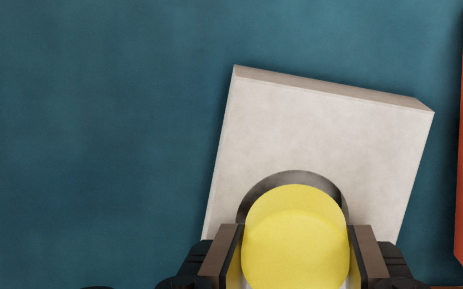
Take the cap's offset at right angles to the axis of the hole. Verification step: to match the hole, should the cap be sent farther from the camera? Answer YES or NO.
NO
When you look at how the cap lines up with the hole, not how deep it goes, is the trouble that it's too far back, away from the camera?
Yes
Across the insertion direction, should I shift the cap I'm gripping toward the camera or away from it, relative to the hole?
I should shift it toward the camera.
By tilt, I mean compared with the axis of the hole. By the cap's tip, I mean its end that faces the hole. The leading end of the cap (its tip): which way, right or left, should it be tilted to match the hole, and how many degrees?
Left, 8°
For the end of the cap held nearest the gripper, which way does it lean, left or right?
left
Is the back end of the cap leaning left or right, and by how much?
Left, 8°
